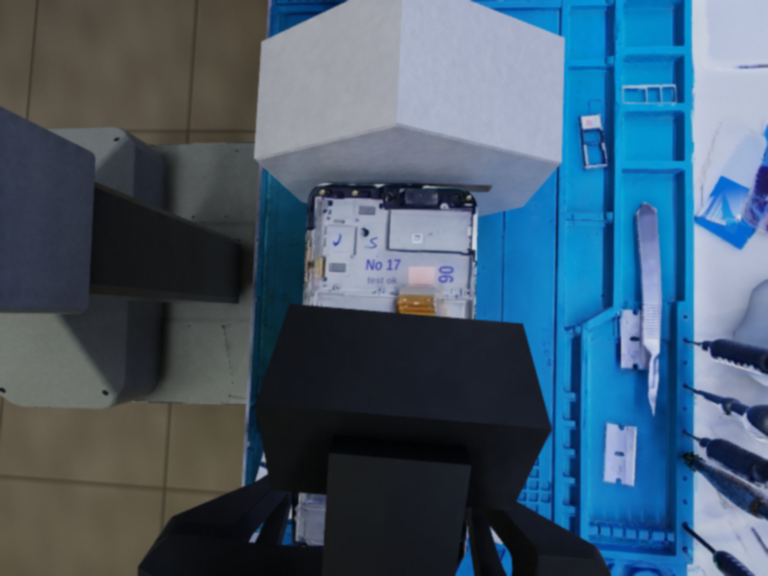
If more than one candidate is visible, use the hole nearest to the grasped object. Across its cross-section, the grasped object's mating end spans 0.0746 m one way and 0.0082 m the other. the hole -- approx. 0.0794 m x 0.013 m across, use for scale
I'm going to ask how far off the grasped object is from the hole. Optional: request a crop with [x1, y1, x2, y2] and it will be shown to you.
[230, 0, 670, 440]
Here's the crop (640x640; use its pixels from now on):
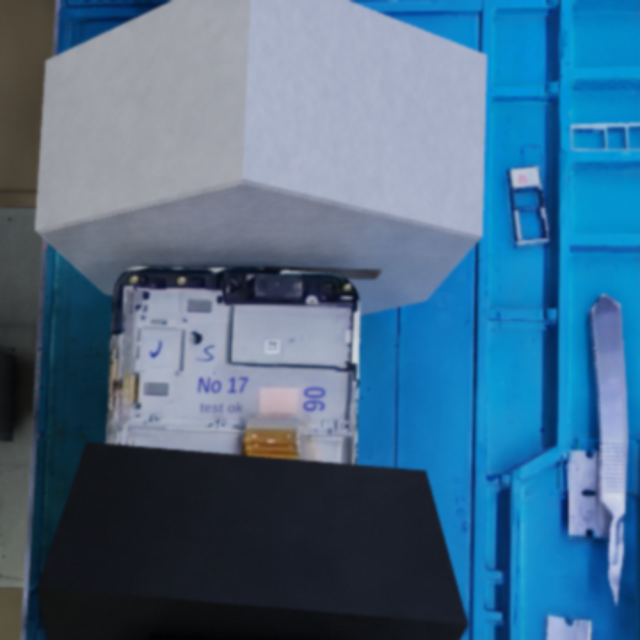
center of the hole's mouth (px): (257, 272)
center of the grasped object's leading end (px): (237, 269)
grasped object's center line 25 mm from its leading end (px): (233, 351)
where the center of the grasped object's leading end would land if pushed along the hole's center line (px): (237, 257)

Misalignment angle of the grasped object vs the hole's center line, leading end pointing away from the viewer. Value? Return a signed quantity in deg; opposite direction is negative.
0

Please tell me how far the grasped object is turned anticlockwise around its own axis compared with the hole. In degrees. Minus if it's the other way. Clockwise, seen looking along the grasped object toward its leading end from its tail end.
-5

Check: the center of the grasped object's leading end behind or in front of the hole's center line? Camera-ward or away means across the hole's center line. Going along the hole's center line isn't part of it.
in front

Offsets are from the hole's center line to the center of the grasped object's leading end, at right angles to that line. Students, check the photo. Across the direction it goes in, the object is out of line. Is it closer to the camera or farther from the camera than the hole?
Closer
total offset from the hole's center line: 16.5 mm
